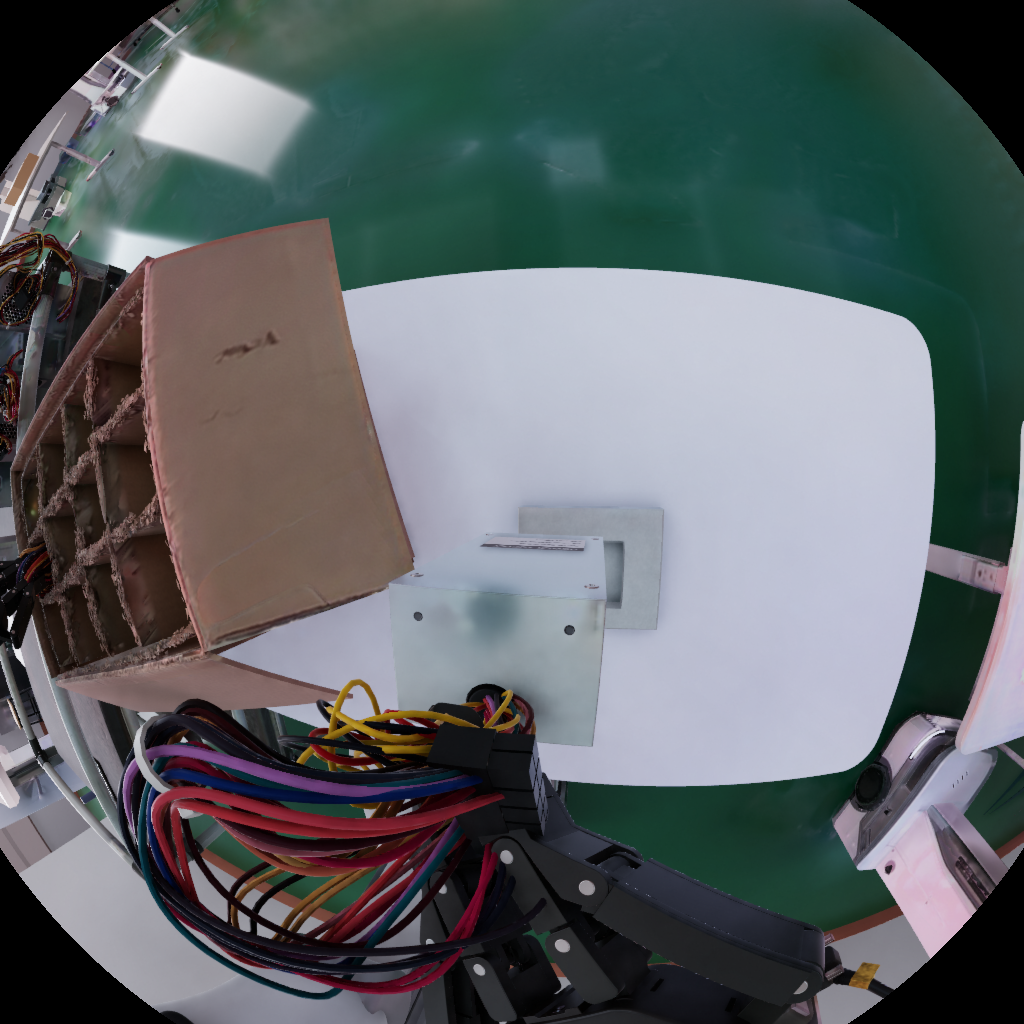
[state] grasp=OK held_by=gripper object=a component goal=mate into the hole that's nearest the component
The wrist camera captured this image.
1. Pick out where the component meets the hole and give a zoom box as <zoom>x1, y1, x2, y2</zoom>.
<zoom>170, 360, 750, 940</zoom>
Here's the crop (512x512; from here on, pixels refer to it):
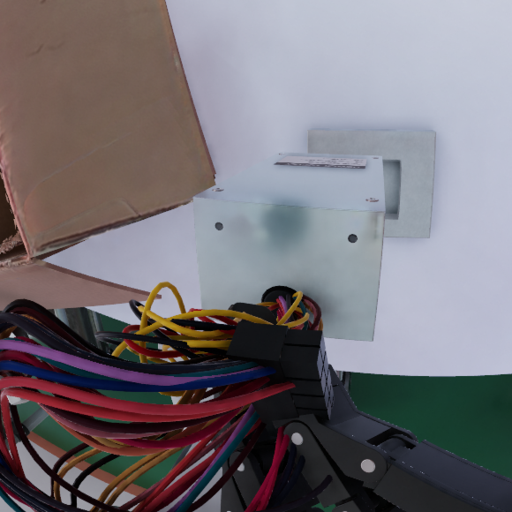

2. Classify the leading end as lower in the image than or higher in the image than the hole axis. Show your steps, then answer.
Leading end at (329, 192), hole at (360, 189)
Gap along the axis ≈ 103.4 mm
Pushed straight in, it lands at (341, 169)
Its miss has a component of 19.0 px toward the top of the picture
Scale that way ≈ 0.9 px/mm
Offset = 19.0 / 0.9 = 21.1 mm
Answer: Higher

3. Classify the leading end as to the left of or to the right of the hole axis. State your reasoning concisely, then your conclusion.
Leading end at (329, 192), hole at (360, 189)
Gap along the axis ≈ 103.4 mm
Pushed straight in, it lands at (341, 169)
Its miss has a component of 20.1 px to the left
Scale that way ≈ 0.92 px/mm
Offset = 20.1 / 0.92 = 21.8 mm
Answer: Left

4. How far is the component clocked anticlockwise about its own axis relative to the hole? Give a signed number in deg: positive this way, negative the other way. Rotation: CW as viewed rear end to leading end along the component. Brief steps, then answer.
Across its leading end, its midline runs from (279, 189) to (380, 195)
Matched to the hole, that would run from (279, 190) to (380, 194)
So it's rolled about 1° clockwise
Answer: -1
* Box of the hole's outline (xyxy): [320, 158, 401, 219]
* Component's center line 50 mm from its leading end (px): (319, 210)
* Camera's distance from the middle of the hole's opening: 40.8 cm
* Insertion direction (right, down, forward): [0.20, -0.09, 0.98]
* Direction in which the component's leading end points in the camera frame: [0.20, -0.09, 0.98]
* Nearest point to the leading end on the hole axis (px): (355, 218)
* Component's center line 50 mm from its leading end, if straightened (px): (320, 210)
